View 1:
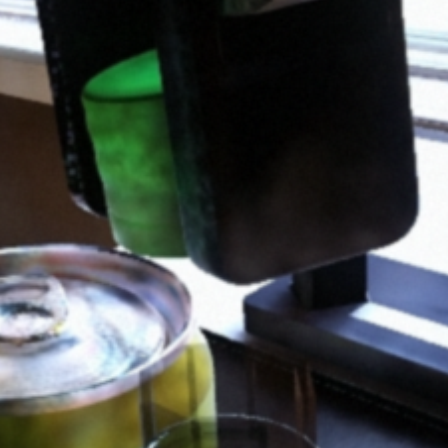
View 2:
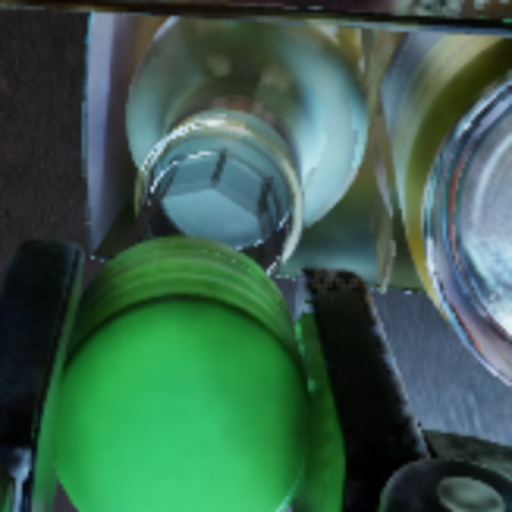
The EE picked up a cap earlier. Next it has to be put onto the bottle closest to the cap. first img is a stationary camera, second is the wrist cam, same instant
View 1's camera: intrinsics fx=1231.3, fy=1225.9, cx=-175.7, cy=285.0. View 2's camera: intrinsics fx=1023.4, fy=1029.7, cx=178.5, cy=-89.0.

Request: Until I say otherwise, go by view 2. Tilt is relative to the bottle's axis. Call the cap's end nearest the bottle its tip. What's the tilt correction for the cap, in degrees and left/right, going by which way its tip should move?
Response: 7° right
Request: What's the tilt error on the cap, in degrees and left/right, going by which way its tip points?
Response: 7° left
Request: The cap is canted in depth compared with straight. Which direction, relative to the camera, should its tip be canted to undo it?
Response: Toward the camera
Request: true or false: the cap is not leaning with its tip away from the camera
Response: false
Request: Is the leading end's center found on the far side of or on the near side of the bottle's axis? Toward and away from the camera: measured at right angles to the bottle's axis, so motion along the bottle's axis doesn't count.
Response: Far side
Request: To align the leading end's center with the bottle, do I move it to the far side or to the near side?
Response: Near side
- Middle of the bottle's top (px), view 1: (224, 382)
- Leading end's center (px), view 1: (231, 213)
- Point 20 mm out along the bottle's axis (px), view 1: (215, 226)
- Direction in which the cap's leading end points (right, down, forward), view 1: [0.30, 0.91, 0.30]
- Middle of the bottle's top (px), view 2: (203, 254)
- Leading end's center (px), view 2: (181, 349)
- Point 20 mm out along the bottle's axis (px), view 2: (180, 326)
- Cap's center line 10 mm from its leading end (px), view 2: (181, 391)
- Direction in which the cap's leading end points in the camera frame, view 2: [0.00, 0.00, 1.00]
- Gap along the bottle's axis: 20.9 mm
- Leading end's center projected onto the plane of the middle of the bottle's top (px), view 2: (205, 271)
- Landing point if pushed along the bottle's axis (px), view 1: (239, 375)
